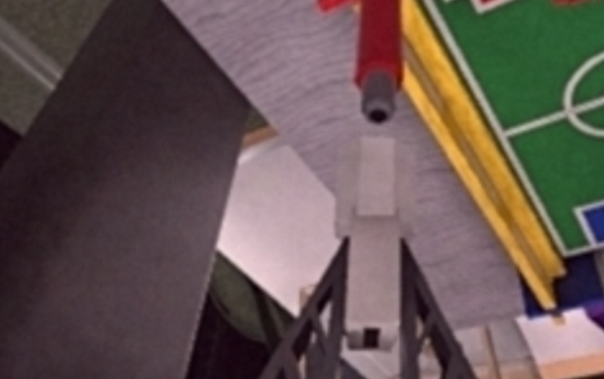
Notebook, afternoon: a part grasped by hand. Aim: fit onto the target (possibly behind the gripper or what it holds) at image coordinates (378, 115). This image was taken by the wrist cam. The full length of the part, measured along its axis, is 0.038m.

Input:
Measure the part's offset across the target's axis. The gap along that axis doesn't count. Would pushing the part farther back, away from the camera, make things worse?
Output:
No
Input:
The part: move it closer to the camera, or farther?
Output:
Farther
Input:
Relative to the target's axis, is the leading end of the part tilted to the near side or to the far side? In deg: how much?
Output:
near side, 13.8°
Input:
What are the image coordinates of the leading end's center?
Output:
[376, 155]
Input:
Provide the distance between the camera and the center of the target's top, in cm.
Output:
14.5 cm
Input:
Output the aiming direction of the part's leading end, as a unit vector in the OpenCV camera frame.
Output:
[0.05, -0.83, 0.56]
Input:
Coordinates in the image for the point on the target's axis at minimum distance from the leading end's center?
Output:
[377, 166]
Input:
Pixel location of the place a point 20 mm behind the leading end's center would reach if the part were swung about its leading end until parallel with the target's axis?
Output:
[375, 230]
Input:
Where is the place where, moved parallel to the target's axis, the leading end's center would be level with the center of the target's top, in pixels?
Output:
[378, 104]
